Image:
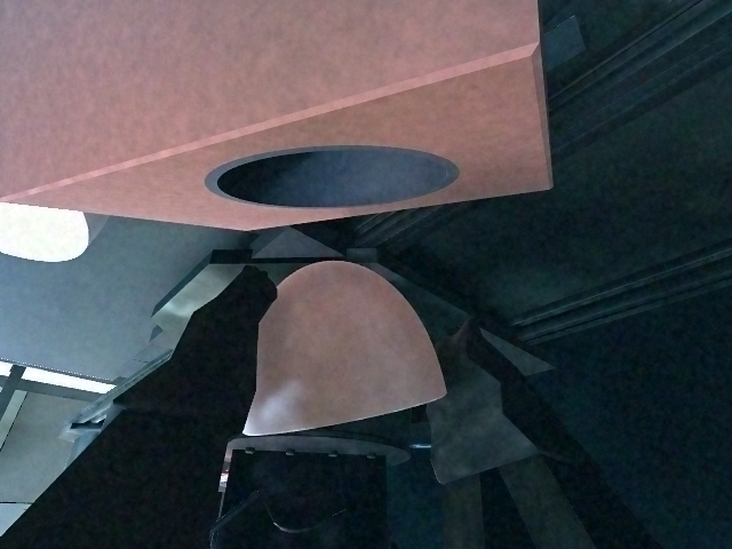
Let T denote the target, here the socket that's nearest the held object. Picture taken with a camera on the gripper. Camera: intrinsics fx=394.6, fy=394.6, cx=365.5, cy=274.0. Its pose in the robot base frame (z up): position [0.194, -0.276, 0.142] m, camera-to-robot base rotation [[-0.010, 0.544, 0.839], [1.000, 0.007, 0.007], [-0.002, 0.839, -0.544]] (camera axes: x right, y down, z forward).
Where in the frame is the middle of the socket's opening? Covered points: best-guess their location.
(335, 186)
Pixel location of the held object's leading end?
(323, 264)
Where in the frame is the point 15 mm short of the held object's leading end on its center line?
(335, 337)
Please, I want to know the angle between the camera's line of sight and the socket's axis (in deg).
77
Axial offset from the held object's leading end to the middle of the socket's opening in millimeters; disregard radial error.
13 mm
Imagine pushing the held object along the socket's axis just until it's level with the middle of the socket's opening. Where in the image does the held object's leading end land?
(319, 199)
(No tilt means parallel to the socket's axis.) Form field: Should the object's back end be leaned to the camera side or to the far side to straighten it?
The back end should be leaned 14° to the far side.
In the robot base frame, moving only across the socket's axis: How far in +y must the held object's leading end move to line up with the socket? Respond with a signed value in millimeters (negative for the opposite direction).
4
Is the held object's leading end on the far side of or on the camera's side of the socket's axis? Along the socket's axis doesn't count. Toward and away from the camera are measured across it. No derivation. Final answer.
far side
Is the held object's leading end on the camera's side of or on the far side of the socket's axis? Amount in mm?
11 mm to the far side
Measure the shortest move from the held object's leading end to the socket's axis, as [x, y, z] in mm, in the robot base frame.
[-9.3, 3.9, 5.6]
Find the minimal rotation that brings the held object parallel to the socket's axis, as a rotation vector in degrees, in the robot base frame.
[6, 14, -5]
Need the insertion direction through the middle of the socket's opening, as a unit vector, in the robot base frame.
[-0.53, -0.06, -0.84]
